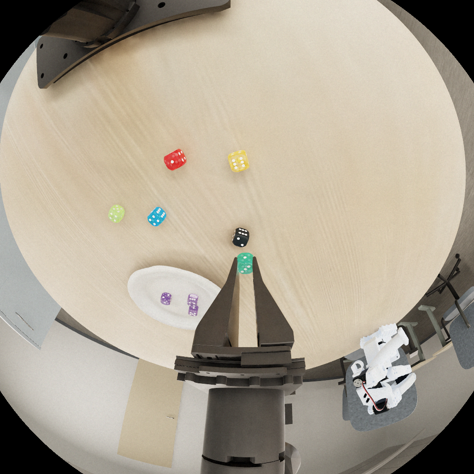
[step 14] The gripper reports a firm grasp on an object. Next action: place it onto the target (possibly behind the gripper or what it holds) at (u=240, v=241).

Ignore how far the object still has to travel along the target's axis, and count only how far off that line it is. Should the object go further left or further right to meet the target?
left
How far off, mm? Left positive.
-5.4 mm
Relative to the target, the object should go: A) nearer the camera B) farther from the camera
A
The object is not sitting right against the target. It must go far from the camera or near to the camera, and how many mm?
Near to the camera, by 4.4 mm.
